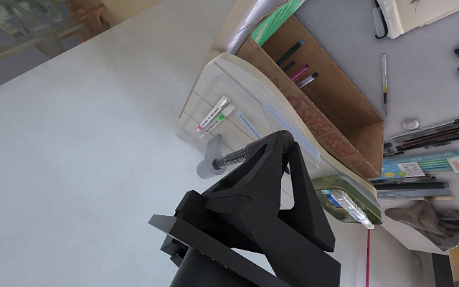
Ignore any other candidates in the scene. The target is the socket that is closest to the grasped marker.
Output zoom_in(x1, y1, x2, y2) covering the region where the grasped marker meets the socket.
zoom_in(190, 120, 290, 220)
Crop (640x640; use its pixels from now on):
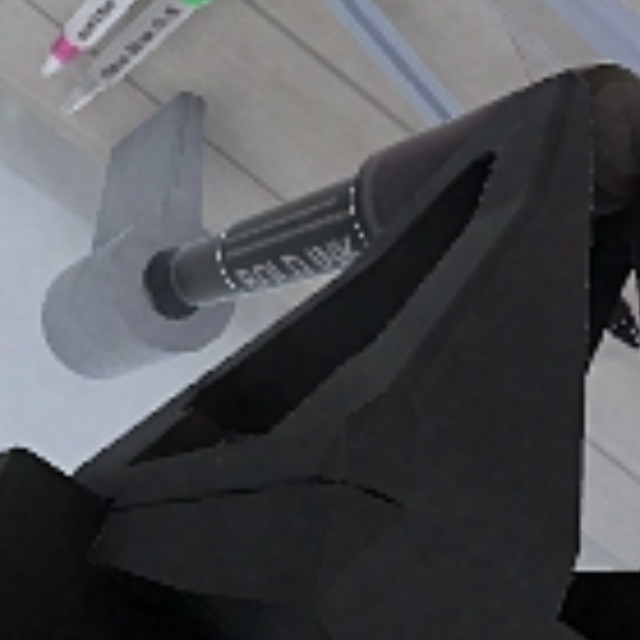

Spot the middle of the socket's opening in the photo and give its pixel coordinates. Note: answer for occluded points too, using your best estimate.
[175, 283]

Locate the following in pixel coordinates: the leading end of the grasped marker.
[192, 275]

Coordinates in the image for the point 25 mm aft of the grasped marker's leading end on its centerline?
[235, 260]

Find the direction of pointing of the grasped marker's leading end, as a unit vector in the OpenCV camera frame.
[-0.43, 0.23, 0.87]

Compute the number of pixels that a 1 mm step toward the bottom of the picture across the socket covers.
3.9

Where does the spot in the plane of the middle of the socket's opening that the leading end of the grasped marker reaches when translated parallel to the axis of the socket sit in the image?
[165, 288]

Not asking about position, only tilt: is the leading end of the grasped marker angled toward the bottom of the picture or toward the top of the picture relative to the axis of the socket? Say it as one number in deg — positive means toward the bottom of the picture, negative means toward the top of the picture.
-2

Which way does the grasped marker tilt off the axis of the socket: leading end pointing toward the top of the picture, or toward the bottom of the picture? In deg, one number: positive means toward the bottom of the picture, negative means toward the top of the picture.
-2

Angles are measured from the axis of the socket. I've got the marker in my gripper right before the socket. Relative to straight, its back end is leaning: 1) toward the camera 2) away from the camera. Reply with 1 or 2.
1

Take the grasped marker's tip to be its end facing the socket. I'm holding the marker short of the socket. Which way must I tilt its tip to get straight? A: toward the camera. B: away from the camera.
A
